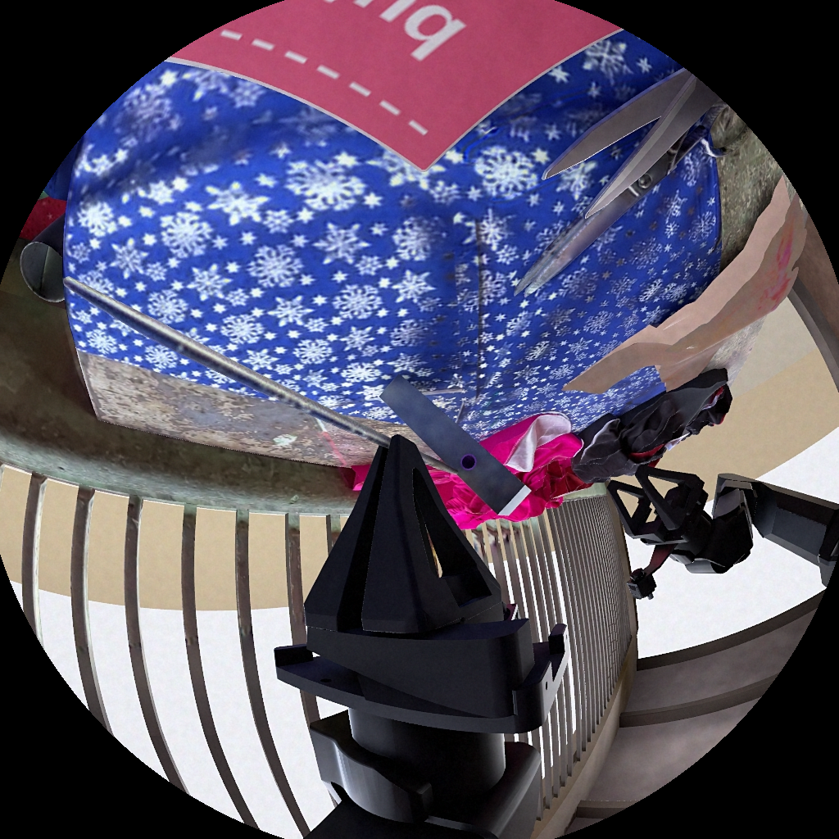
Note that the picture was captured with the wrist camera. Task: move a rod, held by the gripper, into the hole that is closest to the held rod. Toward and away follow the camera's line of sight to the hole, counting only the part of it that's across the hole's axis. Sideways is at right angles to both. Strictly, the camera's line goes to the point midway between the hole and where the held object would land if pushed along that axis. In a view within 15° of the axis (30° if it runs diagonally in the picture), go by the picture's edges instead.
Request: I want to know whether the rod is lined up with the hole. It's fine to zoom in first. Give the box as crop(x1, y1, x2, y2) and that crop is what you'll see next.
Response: crop(400, 420, 500, 520)
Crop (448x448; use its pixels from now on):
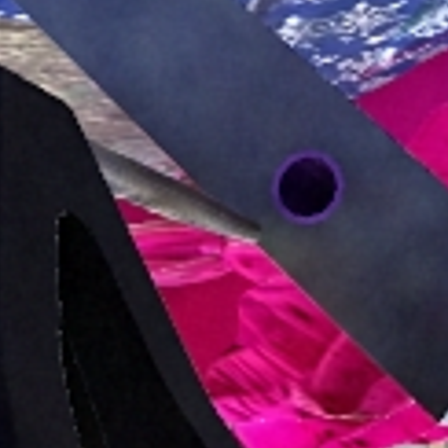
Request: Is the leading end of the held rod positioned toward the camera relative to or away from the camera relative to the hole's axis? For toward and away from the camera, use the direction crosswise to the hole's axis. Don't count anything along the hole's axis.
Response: Away
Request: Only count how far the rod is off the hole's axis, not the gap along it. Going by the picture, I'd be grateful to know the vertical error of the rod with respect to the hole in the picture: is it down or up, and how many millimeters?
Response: Down, 8.7 mm
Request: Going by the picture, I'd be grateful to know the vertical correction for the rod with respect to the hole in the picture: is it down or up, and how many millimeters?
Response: Up, 8.7 mm
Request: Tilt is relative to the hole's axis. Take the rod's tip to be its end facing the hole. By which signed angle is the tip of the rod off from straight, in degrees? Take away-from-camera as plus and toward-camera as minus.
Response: -6°
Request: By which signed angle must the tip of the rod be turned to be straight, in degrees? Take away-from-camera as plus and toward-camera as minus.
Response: +6°
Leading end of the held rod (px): (255, 233)
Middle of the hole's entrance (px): (307, 187)
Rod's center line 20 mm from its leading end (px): (184, 203)
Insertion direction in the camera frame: [0.44, 0.31, 0.84]
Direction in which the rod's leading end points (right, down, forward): [0.53, 0.33, 0.78]
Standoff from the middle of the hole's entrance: 0.2 mm
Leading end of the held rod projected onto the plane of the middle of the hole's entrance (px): (256, 234)
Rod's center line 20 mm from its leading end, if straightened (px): (200, 208)
